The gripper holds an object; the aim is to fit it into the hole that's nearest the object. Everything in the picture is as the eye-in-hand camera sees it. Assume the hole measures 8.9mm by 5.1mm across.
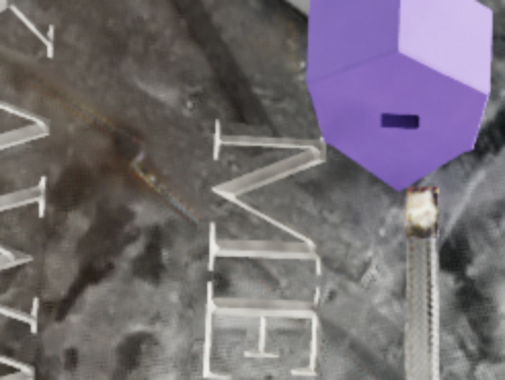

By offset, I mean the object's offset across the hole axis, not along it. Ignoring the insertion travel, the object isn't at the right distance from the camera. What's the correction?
Move it farther from the camera.

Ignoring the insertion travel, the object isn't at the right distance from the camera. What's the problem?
It's too close to the camera.

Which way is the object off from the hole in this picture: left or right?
right

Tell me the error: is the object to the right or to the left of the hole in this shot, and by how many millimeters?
To the right, 5.5 millimeters

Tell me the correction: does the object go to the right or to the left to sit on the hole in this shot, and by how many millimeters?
To the left, 5.5 millimeters

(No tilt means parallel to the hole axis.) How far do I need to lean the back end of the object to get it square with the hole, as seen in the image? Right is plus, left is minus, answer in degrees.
-2°
